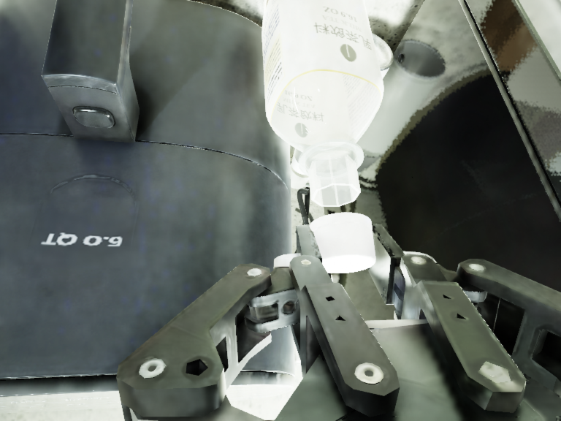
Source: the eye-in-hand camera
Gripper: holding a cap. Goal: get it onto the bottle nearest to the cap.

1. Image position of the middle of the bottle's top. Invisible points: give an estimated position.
x=335, y=195
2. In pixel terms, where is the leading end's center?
x=339, y=225
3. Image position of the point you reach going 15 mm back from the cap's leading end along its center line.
x=343, y=255
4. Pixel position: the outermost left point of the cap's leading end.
x=309, y=228
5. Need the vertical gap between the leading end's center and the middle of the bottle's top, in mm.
13.8 mm
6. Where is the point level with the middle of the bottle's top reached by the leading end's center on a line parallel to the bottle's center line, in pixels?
x=336, y=199
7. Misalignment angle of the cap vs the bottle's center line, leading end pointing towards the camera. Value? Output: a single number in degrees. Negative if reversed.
1.3
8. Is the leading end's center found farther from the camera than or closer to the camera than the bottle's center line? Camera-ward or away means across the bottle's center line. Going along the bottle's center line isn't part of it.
farther
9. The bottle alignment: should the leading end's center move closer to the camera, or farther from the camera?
closer
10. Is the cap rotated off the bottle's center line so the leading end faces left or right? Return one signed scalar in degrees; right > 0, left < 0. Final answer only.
1.5
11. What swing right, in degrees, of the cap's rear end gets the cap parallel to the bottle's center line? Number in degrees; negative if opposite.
1.5
